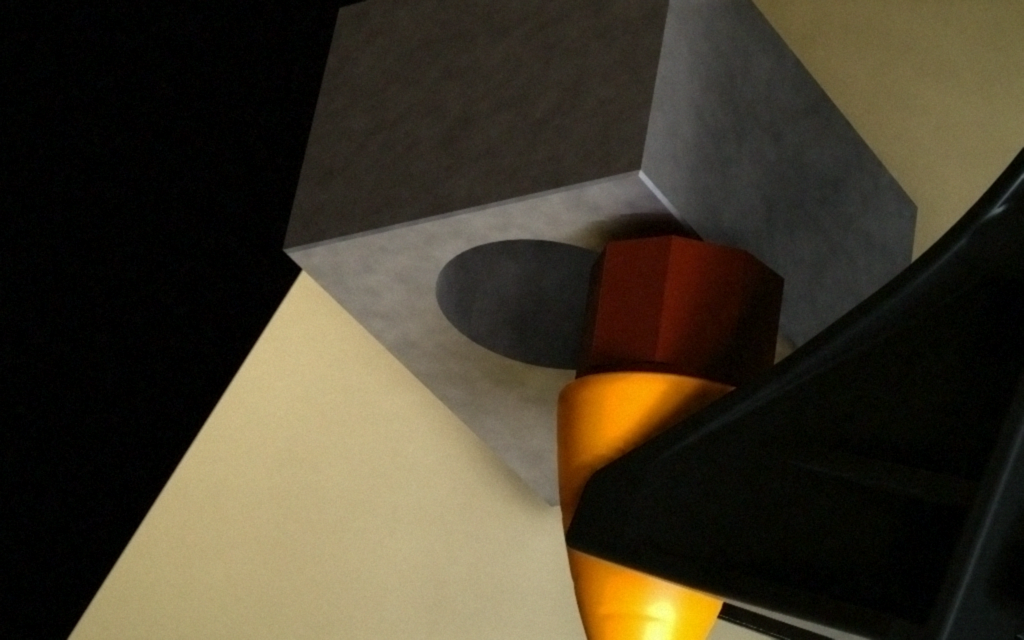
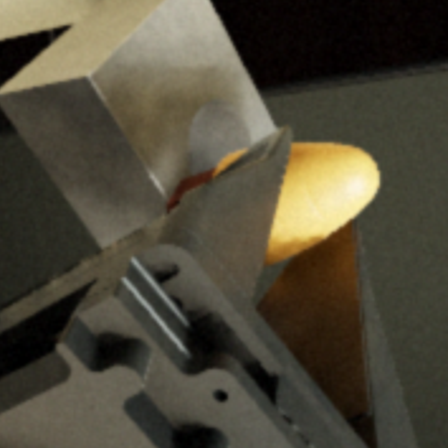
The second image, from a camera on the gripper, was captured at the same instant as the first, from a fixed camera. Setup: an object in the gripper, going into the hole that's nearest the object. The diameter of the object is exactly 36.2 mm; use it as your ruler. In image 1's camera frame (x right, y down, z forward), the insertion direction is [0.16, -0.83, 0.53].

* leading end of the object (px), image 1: (687, 270)
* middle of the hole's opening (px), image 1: (550, 306)
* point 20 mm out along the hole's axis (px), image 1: (532, 406)
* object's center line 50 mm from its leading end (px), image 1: (651, 566)
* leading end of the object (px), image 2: (198, 223)
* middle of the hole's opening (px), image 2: (222, 151)
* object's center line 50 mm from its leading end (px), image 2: (316, 186)
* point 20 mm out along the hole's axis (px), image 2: (266, 148)
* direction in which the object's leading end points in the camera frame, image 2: [-0.69, 0.38, 0.61]
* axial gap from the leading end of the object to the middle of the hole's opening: 3 mm
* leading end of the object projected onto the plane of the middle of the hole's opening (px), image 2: (191, 223)
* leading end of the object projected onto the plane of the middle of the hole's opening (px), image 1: (690, 254)

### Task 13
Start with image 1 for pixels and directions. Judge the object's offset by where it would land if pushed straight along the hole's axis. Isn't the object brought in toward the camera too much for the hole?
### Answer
Yes

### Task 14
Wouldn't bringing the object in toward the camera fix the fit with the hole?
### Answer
No

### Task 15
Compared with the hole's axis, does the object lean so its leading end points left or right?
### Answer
left

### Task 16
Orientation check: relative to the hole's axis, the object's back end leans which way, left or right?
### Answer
right

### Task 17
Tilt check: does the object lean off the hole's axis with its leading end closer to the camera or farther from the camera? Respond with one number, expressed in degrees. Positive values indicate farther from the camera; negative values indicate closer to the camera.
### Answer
-14

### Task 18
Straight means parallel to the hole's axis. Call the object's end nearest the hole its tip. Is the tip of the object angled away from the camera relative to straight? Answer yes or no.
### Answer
no
